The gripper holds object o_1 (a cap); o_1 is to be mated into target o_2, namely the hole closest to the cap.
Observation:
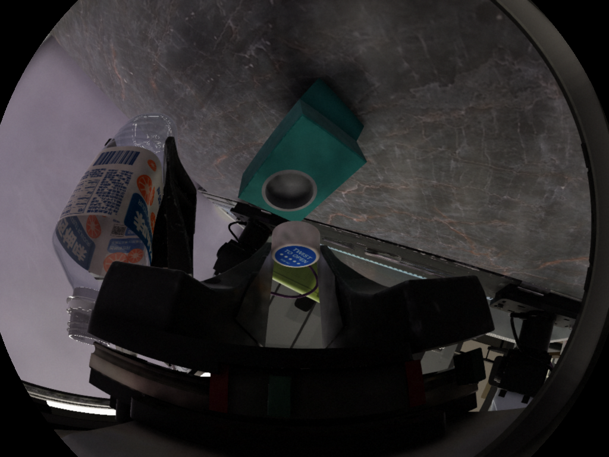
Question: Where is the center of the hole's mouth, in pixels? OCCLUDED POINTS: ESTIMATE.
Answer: (289, 192)
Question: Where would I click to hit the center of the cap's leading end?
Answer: (296, 235)
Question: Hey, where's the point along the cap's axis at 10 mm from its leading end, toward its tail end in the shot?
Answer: (295, 249)
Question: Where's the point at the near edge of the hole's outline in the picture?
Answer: (288, 172)
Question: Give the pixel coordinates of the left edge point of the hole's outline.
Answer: (265, 193)
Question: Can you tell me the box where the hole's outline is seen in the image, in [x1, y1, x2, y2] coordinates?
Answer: [265, 172, 313, 209]
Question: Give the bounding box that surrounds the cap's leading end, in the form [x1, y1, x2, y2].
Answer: [272, 220, 320, 248]
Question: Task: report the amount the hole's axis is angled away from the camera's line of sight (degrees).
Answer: 41°
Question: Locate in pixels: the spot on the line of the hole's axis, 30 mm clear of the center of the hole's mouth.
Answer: (291, 225)
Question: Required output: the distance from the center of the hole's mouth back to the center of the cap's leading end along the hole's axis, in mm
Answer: 30 mm
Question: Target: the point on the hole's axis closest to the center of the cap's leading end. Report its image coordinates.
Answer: (291, 225)
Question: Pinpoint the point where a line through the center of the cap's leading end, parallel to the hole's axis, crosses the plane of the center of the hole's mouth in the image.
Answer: (293, 203)
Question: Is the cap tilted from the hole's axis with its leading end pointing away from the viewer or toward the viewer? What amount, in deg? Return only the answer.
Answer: Toward, 2°
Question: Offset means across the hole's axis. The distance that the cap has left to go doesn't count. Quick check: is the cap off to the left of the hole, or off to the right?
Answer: It's off to the right.
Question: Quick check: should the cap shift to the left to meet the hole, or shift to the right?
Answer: It should shift to the left.
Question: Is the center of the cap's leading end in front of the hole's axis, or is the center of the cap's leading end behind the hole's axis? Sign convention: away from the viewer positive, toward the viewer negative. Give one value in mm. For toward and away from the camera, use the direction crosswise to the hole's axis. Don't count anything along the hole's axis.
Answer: 11
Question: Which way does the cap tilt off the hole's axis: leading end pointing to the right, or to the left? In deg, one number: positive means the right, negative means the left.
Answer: 4
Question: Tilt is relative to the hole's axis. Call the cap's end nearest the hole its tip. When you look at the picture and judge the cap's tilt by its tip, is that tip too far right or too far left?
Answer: The tip is too far right.
